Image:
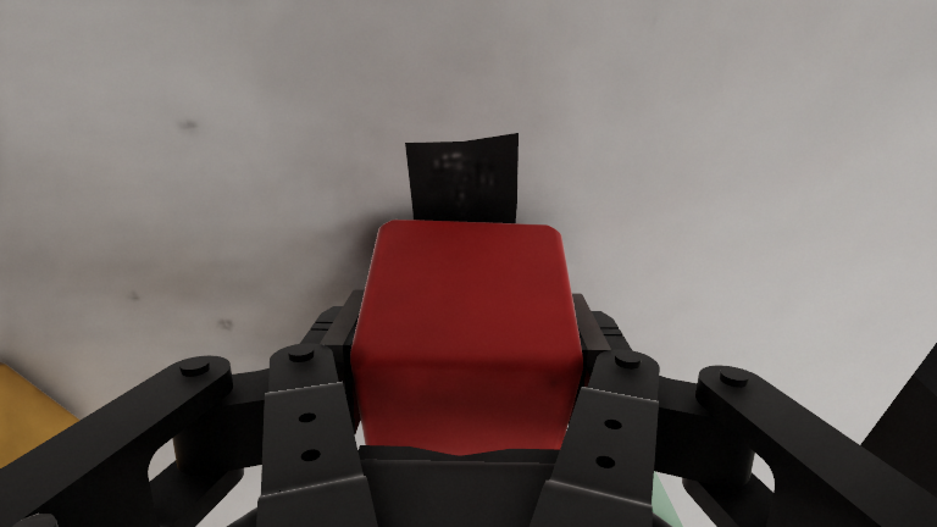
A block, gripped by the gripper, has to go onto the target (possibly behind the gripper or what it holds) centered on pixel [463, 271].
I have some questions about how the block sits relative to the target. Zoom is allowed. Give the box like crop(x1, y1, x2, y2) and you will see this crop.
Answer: crop(230, 50, 700, 520)
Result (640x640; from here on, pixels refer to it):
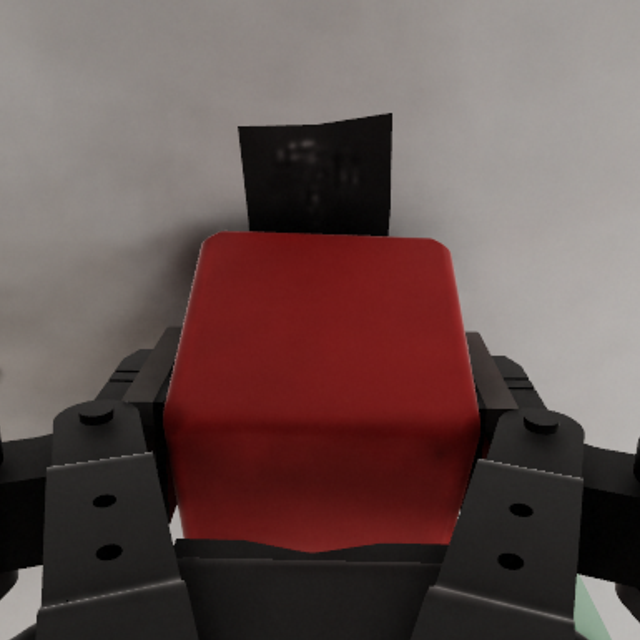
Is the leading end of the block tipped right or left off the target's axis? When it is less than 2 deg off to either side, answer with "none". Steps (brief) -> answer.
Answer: Leading end at [323, 317]
30 mm back along its center line: [320, 429]
If it were straight, that would be at [351, 418]
The difference has a component of 32.9 px left
At about 5.44 px/mm, that's 32.9 / 5.44 = 6.0 mm
Its back end leans asin(6.0 / 30) = 12° that way, so its leading end points right
=> right
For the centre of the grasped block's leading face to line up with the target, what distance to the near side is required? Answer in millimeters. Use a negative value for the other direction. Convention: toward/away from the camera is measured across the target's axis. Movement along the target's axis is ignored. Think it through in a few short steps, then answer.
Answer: Leading end at [323, 317], target at [317, 301]
Gap along the axis ≈ 6.7 mm
Pushed straight on, it lands at [318, 299]
Its miss has a component of 1.9 px to the near side
Scale that way ≈ 3.53 px/mm
Offset = 1.9 / 3.53 = 0.5 mm
=> -0.5
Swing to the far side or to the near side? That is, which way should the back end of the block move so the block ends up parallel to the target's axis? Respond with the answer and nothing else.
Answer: near side
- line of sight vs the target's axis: 38 deg
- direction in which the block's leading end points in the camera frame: [0.02, -0.66, 0.75]
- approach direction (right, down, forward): [-0.17, -0.59, 0.79]
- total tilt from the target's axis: 12 deg
